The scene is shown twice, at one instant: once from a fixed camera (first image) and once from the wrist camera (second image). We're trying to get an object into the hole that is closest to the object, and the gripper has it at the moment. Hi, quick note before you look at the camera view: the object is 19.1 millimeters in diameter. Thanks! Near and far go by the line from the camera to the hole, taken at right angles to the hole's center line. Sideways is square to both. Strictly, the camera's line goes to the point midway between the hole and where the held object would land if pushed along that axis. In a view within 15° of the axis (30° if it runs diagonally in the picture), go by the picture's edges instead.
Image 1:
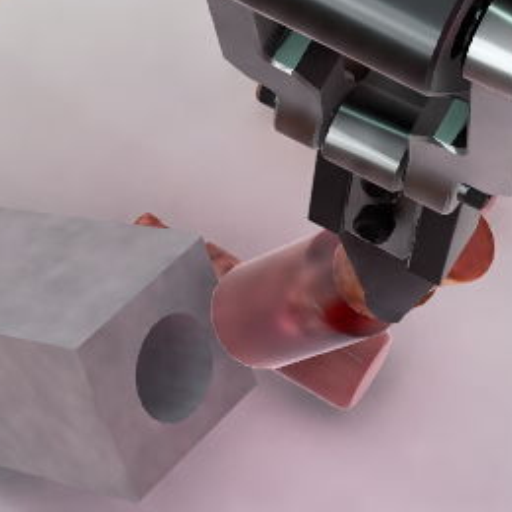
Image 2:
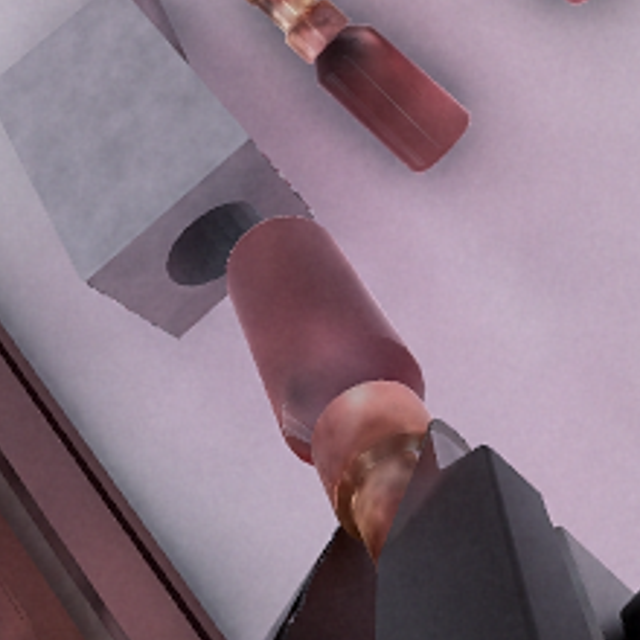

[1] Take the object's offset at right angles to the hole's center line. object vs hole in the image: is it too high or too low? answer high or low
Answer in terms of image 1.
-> high
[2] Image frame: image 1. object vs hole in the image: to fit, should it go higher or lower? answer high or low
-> low
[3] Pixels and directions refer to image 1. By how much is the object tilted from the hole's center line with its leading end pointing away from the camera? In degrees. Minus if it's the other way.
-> 21
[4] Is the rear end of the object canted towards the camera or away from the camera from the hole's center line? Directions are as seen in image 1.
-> Towards
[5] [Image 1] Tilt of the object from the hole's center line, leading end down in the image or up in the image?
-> Down
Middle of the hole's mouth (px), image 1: (175,368)
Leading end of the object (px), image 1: (254,317)
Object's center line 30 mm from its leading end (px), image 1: (348,280)
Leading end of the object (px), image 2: (279,263)
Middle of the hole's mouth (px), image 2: (216,244)
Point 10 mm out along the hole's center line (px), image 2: (244,285)
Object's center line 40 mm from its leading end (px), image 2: (380,457)
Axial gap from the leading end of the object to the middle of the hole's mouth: 16.0 mm
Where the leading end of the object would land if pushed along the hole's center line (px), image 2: (229,197)
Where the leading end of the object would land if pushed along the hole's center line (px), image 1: (186,306)
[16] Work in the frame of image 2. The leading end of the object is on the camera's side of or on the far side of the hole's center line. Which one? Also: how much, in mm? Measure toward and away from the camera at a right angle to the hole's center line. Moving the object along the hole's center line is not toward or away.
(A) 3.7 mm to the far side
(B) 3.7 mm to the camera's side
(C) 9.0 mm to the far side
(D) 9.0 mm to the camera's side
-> D
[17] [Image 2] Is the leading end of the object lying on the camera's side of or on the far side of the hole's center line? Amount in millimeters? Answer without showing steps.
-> Camera's side, 9.0 mm
